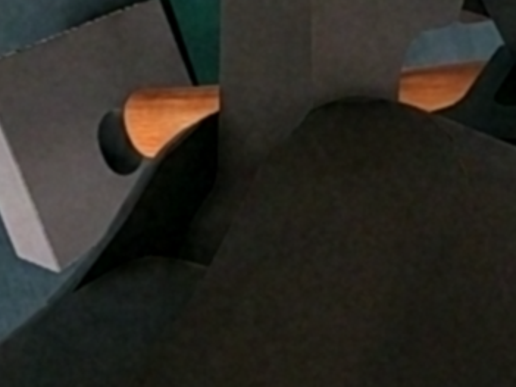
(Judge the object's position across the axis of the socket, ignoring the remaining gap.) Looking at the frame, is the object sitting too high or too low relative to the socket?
Too high
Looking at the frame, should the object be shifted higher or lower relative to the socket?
Lower
